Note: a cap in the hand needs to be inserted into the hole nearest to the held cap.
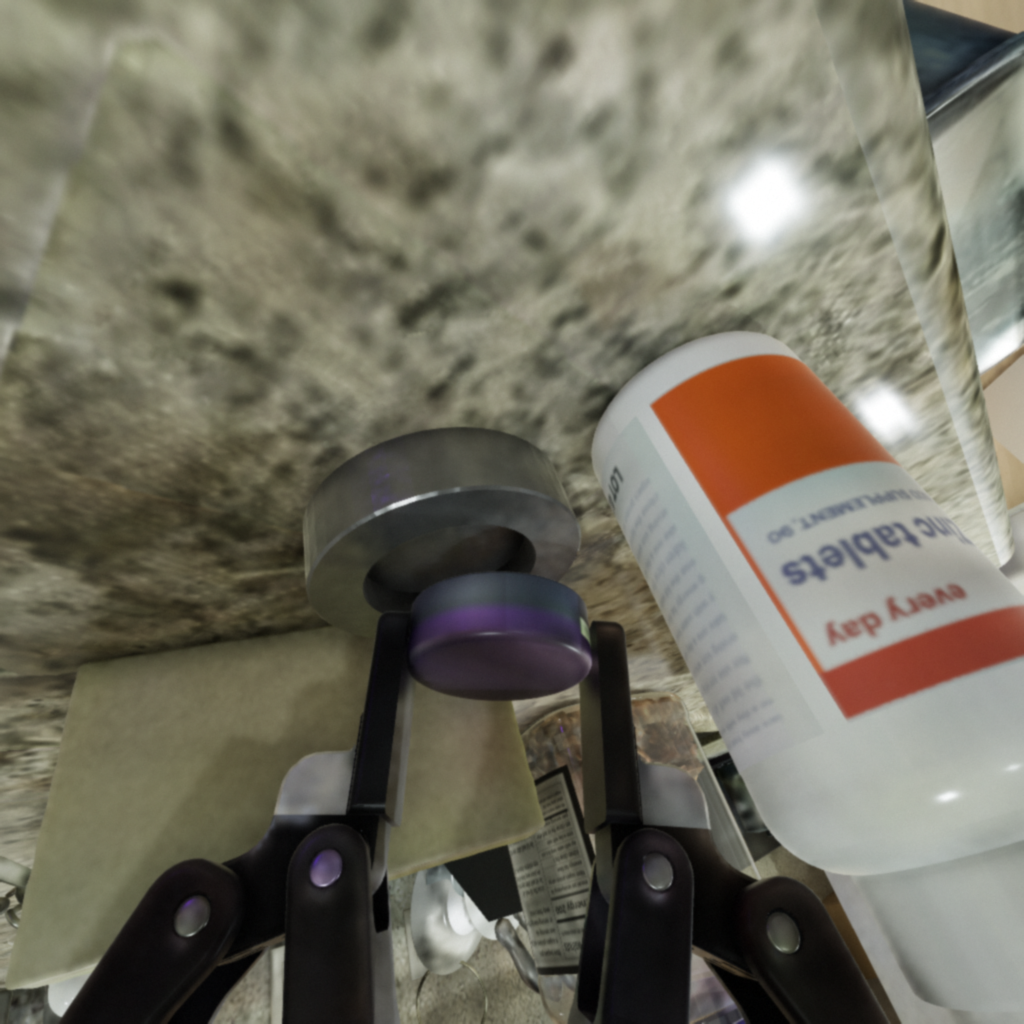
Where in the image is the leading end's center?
(499, 614)
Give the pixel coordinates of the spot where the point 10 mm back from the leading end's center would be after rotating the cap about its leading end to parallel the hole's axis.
(511, 655)
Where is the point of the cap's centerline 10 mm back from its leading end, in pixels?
(499, 656)
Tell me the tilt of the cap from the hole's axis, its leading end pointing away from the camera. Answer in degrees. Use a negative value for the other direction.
1.9
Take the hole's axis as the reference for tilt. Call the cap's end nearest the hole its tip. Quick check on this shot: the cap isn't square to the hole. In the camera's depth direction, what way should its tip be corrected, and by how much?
Toward the camera, 1.9°
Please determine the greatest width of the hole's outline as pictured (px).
177 px
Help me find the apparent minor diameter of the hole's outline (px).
87 px
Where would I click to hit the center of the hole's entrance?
(452, 577)
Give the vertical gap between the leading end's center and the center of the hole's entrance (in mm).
12.0 mm
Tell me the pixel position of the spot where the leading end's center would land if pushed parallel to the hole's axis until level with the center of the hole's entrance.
(486, 569)
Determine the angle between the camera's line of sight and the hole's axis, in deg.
60.5 degrees
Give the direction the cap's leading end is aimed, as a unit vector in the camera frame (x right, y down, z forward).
[0.00, -0.80, 0.60]
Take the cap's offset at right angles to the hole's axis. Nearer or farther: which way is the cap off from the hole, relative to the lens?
Farther
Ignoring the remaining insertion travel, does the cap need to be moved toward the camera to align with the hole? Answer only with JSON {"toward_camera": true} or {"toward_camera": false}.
{"toward_camera": true}
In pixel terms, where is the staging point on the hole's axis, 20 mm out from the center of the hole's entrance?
(471, 656)
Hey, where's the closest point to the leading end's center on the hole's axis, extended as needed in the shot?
(463, 623)
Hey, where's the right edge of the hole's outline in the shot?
(535, 554)
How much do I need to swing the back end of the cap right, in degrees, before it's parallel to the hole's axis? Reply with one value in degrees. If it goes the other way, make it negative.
15.2
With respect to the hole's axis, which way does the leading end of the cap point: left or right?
Right
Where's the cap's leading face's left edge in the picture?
(413, 617)
